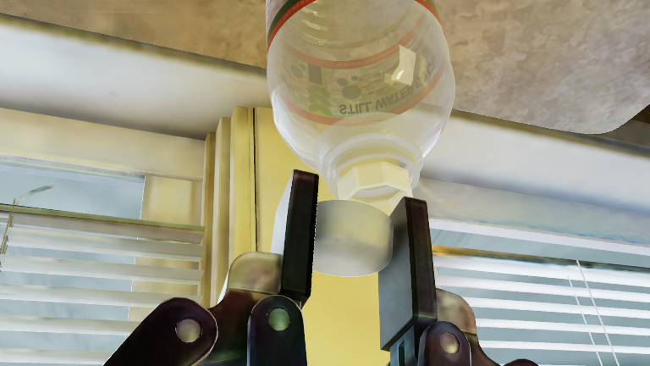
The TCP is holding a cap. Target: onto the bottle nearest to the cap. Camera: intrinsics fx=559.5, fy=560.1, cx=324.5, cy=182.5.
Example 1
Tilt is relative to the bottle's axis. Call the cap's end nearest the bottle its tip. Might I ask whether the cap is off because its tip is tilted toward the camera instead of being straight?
Yes
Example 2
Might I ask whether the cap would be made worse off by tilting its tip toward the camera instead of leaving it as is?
Yes
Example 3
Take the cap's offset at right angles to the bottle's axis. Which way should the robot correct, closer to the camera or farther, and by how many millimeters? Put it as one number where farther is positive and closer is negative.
+1.9 mm
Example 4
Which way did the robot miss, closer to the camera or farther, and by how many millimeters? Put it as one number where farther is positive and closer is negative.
-1.9 mm
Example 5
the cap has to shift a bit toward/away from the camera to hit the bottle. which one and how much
away, 1.9 mm
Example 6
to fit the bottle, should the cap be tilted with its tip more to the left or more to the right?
left
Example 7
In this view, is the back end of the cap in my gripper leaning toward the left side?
Yes
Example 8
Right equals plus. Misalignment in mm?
-10.2 mm
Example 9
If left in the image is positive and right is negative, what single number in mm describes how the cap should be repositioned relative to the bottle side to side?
-10.2 mm
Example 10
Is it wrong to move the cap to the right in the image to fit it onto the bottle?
No
